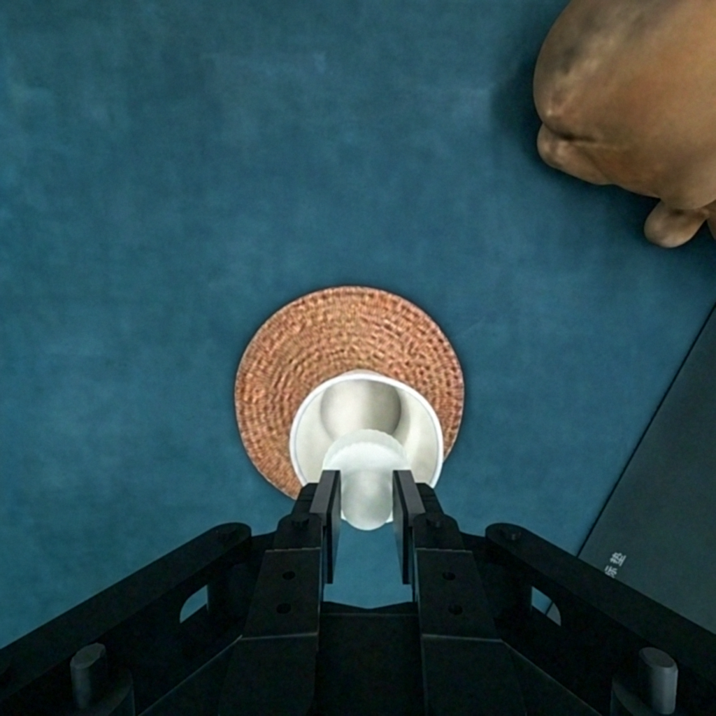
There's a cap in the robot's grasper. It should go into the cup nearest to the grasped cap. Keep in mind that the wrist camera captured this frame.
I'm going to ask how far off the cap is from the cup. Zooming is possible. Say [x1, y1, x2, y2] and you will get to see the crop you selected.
[240, 300, 500, 560]
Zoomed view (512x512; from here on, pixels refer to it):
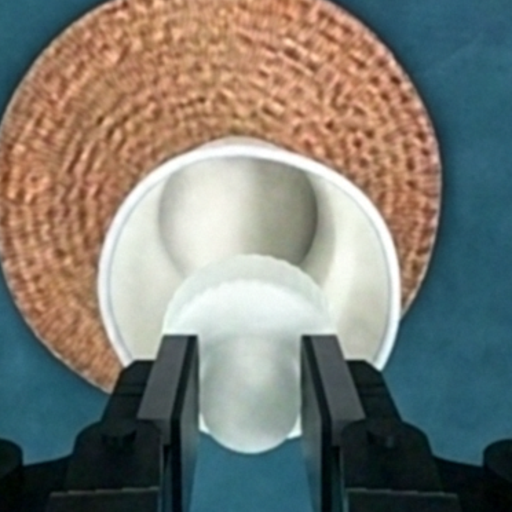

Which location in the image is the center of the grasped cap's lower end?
x=249, y=334

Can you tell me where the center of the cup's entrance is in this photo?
x=249, y=297

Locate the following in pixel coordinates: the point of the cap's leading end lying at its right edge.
x=335, y=321

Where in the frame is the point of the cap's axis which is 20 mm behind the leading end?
x=249, y=384

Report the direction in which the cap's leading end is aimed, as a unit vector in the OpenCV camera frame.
[0.01, -0.23, 0.97]

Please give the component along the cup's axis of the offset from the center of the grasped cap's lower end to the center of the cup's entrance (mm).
11.5

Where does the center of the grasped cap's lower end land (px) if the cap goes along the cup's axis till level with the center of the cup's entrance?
x=246, y=315

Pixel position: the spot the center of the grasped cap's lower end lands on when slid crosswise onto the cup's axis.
x=252, y=314

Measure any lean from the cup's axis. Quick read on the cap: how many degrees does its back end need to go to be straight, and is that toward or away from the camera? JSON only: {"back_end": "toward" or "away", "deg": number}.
{"back_end": "toward", "deg": 6}

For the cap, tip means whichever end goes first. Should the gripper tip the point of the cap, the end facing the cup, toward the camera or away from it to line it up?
Away from it

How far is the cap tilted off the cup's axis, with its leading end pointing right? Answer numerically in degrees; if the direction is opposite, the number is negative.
4

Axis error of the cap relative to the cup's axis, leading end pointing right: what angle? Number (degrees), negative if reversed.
4

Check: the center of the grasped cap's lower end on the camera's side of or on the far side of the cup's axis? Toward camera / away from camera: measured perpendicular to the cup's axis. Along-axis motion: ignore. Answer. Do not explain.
Far side

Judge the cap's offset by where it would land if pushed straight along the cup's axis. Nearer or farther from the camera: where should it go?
nearer

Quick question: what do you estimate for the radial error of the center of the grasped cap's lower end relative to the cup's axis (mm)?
4.6
